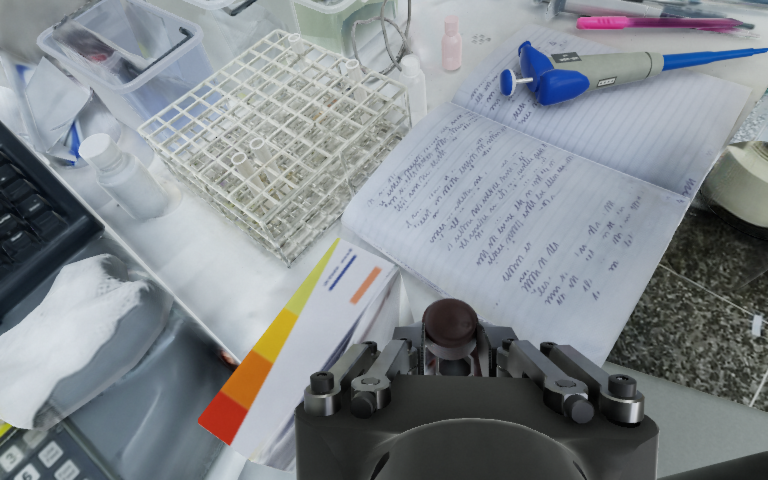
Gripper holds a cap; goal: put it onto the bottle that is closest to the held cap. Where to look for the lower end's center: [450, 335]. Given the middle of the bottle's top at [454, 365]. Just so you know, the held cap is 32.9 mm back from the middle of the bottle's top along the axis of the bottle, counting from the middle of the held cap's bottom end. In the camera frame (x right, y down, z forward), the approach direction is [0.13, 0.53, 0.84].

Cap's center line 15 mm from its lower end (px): [450, 320]
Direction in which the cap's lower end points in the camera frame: [0.10, 0.63, 0.77]
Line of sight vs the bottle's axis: 17.0°
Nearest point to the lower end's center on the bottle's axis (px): [455, 345]
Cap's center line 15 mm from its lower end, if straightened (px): [450, 324]
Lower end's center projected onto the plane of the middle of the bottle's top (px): [450, 356]
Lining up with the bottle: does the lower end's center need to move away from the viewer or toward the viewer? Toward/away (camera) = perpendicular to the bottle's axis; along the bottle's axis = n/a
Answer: Toward
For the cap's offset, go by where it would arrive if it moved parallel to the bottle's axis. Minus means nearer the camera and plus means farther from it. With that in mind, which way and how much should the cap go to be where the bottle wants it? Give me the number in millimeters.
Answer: -5 mm
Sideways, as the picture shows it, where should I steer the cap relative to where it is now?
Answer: Further right
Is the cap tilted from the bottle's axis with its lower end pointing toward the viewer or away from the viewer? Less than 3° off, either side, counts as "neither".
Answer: Toward
